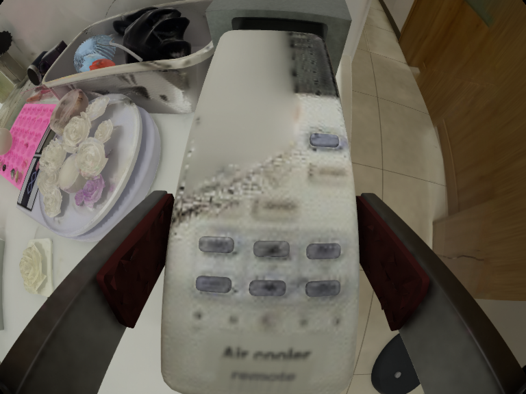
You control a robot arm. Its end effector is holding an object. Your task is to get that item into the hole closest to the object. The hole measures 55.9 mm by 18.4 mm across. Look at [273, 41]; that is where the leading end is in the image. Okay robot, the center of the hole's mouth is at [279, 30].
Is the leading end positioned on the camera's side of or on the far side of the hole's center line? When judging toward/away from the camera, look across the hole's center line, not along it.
Camera's side
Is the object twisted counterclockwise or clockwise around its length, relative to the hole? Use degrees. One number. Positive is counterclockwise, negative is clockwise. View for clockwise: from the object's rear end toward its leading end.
-2
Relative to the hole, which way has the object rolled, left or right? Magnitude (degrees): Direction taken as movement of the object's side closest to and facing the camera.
2 degrees right
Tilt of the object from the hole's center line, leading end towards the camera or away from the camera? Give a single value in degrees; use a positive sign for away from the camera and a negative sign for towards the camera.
3
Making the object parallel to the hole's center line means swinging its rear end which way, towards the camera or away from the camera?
Away
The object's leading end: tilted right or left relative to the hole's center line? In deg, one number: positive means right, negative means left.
-5
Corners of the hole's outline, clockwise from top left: [230, 17], [329, 24], [324, 48], [234, 41]
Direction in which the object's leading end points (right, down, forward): [0.05, -0.95, 0.32]
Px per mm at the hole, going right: 1.7
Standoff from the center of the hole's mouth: 15.3 mm
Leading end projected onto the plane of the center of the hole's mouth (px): [275, 28]
